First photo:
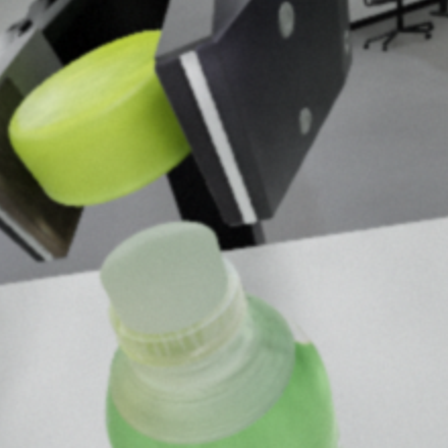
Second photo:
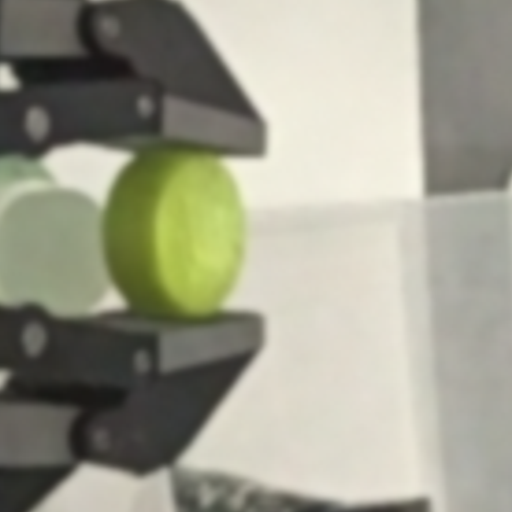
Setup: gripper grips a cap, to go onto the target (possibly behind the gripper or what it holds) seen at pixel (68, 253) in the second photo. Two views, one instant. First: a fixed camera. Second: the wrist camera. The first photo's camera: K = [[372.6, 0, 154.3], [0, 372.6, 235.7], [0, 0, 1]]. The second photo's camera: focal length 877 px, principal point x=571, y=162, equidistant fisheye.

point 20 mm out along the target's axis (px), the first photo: x=122, y=169
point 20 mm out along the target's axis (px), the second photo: x=124, y=253
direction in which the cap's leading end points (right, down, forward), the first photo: [0.40, 0.66, 0.64]
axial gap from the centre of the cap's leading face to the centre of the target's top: 2.56 cm
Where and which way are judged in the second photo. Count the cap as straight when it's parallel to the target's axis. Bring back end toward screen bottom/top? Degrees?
Toward screen top, 2°
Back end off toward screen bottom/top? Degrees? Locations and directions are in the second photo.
Toward screen bottom, 2°
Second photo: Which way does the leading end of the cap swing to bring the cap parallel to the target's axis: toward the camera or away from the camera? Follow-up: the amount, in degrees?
14° away
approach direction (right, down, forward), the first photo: [0.32, 0.82, 0.48]
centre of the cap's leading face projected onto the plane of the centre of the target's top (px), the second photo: x=80, y=234
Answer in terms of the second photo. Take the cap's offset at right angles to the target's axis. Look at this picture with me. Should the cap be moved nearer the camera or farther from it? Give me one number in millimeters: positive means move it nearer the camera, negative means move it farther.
+3.1 mm
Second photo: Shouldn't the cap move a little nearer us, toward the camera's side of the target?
Yes
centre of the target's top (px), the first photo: x=156, y=254
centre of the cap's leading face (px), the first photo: x=123, y=142
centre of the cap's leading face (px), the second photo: x=155, y=232
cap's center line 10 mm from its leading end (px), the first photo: x=94, y=87
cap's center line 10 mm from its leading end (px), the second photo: x=199, y=233
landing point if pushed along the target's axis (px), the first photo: x=169, y=261
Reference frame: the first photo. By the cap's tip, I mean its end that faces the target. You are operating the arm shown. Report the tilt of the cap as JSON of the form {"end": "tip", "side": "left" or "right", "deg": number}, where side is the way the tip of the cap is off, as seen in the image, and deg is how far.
{"end": "tip", "side": "right", "deg": 7}
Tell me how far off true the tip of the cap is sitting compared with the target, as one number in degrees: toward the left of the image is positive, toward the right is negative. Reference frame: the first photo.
-7°
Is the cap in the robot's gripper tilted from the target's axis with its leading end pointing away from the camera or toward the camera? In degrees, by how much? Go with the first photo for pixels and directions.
12° away
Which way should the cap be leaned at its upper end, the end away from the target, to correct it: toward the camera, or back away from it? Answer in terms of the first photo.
Back away from it
